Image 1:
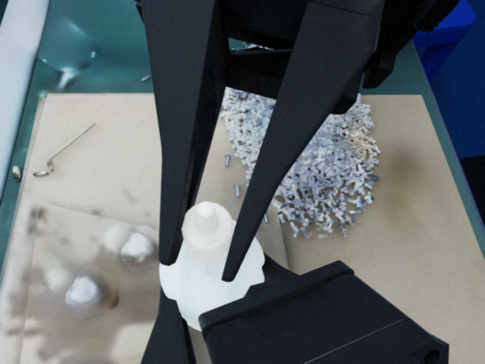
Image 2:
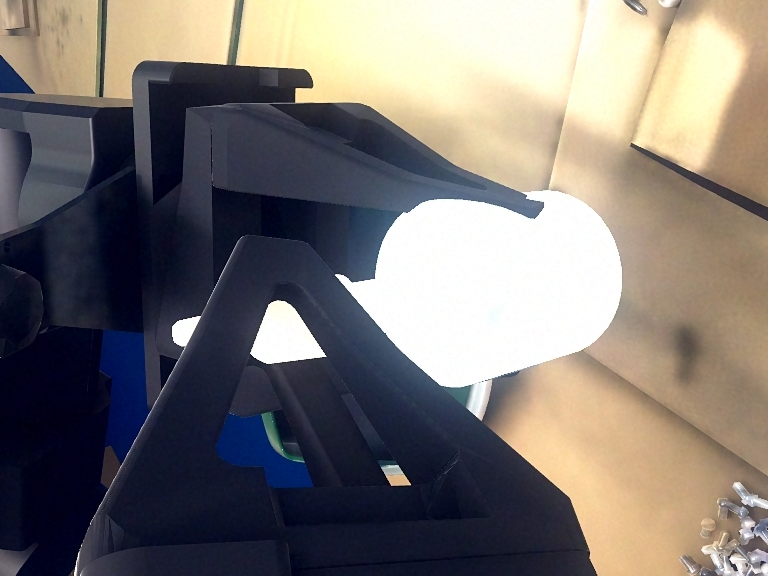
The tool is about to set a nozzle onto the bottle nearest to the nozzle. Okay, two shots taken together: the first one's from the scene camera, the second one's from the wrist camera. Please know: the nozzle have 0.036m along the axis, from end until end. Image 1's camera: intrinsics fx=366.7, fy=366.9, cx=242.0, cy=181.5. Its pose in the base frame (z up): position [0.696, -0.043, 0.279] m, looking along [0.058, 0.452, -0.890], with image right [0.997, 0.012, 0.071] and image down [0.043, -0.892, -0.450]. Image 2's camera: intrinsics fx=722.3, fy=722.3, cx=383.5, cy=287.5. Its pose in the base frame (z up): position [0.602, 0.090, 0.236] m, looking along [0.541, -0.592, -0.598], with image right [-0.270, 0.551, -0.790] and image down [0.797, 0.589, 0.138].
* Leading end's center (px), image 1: x=209, y=240
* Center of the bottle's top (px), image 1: x=213, y=248
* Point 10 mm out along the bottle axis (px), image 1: x=213, y=239
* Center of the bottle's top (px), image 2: x=349, y=312
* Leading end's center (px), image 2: x=341, y=314
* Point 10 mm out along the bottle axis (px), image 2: x=310, y=319
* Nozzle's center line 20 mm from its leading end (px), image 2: x=254, y=324
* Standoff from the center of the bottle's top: 3.5 mm
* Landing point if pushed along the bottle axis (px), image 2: x=355, y=311
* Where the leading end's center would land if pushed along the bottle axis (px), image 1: x=209, y=243

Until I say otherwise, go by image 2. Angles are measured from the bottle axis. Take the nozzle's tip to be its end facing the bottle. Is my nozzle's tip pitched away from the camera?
No.

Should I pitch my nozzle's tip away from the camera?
Yes.

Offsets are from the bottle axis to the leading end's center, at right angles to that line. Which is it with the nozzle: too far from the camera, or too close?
Too close to the camera, 2.4 mm.

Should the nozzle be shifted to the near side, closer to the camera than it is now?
No

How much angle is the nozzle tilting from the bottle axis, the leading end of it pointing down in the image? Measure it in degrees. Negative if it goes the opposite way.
4

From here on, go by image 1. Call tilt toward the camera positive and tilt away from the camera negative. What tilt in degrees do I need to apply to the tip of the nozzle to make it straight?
+6°
